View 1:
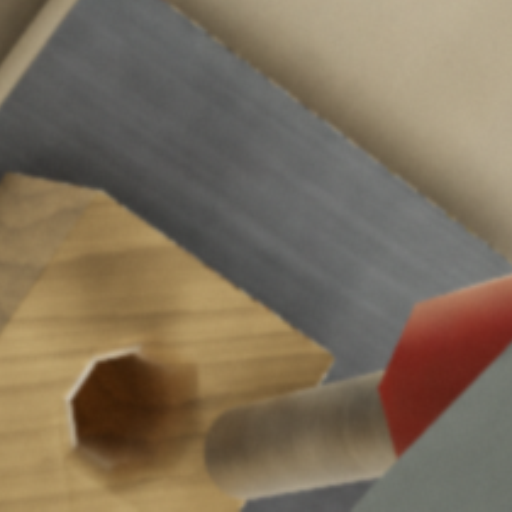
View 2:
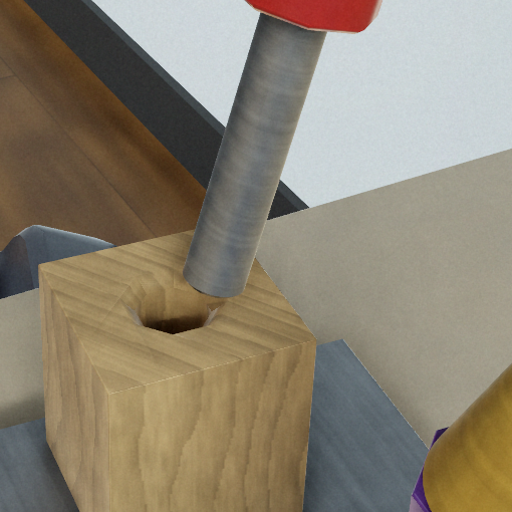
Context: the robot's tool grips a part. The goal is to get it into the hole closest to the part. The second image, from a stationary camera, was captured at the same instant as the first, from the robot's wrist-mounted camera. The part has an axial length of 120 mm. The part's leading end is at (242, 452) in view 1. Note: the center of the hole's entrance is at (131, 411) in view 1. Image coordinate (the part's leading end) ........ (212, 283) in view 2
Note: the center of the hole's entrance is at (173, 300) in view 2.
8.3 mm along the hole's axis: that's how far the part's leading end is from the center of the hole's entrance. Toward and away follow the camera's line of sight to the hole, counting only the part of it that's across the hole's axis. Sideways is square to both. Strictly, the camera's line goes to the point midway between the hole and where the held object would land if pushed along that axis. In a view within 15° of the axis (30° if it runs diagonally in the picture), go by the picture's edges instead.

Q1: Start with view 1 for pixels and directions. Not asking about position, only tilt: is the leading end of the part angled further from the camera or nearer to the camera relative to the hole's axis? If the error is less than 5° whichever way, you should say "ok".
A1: ok
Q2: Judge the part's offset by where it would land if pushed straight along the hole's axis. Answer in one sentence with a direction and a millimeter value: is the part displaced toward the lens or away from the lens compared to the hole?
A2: It is displaced 8.6 mm away from the lens.
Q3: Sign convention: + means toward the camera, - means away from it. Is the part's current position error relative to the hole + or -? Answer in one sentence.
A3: The error is -.
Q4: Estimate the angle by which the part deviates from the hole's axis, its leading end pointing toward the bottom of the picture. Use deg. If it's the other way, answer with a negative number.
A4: +16
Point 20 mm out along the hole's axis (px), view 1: (201, 444)
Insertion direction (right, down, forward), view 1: [-0.49, 0.09, 0.87]
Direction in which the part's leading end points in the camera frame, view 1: [-0.59, 0.31, 0.74]
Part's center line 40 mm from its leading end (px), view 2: (299, 4)
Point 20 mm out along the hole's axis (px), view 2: (175, 179)
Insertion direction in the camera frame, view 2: [-0.03, 0.85, 0.53]
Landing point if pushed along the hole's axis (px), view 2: (210, 332)
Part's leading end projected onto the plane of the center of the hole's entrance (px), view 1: (212, 438)
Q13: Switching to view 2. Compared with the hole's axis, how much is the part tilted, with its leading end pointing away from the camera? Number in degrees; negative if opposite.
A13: -8
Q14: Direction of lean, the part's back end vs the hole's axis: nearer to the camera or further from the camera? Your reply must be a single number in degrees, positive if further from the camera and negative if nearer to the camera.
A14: +8
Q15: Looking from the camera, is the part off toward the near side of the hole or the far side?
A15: Near side
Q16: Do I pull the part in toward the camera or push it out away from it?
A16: Push it out away from the camera, 6.9 mm.
